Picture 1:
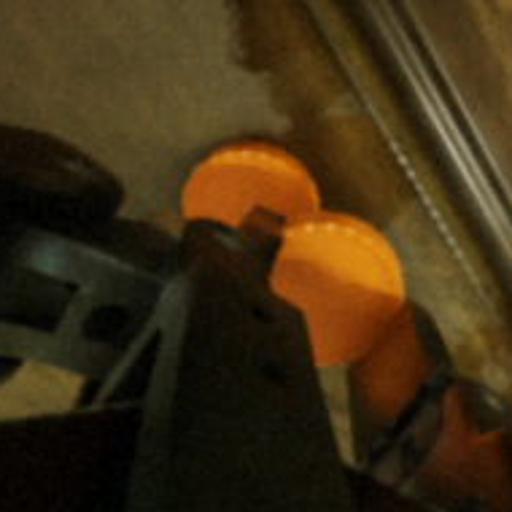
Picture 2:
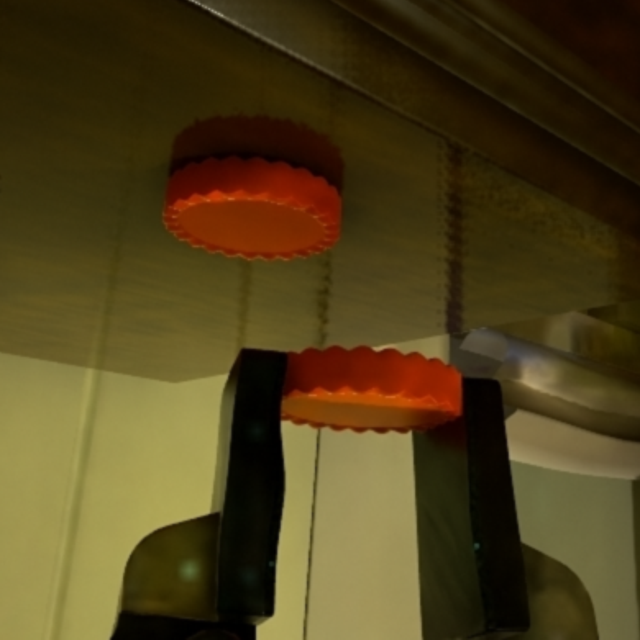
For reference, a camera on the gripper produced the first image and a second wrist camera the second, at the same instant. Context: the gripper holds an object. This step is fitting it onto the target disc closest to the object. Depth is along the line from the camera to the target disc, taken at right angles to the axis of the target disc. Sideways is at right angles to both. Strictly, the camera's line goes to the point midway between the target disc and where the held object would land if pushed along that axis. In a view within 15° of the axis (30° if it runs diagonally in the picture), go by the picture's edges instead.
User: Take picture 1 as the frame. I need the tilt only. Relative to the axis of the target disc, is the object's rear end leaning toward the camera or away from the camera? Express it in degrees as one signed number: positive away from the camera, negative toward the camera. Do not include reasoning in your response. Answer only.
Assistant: -5
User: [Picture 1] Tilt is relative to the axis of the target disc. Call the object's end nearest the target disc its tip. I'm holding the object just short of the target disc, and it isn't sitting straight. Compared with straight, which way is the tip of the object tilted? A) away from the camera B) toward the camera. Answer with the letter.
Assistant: A
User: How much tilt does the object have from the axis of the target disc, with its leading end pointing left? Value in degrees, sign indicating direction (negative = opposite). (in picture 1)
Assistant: 0
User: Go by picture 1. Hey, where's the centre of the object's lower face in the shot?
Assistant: (325, 283)
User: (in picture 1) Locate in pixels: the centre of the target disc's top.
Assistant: (249, 213)
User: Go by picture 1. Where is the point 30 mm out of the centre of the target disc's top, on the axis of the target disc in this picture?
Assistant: (217, 275)
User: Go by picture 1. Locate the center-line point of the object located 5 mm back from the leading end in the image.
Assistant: (323, 293)
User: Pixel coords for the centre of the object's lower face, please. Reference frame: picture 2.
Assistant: (361, 373)
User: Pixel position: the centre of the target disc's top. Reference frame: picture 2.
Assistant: (251, 231)
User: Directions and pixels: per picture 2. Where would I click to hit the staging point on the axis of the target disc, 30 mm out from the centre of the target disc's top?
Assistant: (234, 397)
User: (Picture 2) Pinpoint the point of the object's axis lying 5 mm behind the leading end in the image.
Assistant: (360, 403)
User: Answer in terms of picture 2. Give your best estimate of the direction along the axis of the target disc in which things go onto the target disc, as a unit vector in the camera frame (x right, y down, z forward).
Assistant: [0.08, -0.95, 0.29]
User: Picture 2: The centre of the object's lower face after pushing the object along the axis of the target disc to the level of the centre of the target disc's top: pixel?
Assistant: (368, 232)
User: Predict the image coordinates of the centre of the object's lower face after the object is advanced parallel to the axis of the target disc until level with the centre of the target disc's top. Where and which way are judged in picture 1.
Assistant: (336, 231)
